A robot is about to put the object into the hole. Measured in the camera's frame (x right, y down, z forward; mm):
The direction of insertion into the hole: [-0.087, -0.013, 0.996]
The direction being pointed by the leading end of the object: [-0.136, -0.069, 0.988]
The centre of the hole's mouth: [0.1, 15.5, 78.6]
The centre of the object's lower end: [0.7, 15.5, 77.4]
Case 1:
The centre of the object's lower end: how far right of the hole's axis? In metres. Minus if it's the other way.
0.0005
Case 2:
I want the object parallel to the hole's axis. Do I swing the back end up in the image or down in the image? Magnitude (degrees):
Up, 3°
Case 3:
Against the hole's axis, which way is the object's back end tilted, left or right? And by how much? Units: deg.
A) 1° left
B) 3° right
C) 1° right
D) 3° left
B
